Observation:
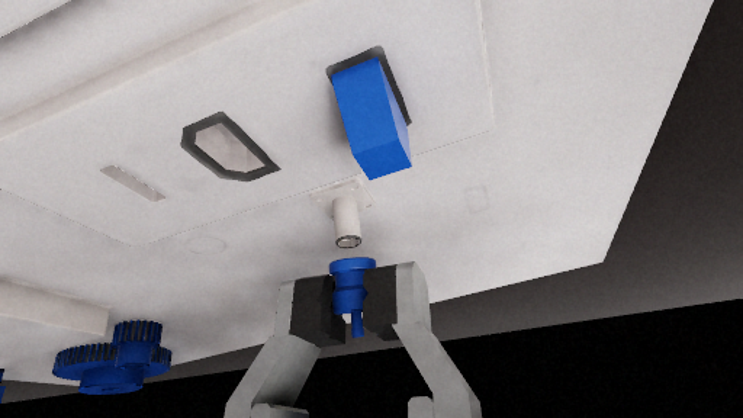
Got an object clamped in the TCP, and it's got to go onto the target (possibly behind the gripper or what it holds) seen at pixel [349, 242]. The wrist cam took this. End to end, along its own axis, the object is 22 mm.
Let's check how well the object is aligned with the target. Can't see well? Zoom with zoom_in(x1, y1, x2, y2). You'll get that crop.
zoom_in(280, 200, 430, 350)
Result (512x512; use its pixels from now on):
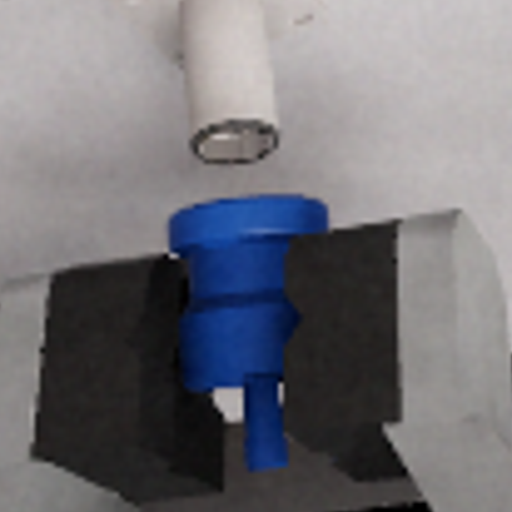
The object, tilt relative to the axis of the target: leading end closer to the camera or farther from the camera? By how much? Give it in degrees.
Closer, 14 deg
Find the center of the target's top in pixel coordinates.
x=236, y=146
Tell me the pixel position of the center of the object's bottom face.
x=247, y=210
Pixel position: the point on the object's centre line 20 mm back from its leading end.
x=265, y=442
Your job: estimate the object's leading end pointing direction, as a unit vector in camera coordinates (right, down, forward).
[-0.09, -0.95, 0.30]
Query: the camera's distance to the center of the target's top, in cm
12.6 cm
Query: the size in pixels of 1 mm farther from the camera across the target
4.9
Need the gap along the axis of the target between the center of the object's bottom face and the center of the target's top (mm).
6.5 mm
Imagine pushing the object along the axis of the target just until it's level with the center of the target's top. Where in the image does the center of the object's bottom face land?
x=239, y=145
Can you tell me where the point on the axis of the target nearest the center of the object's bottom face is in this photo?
x=243, y=211
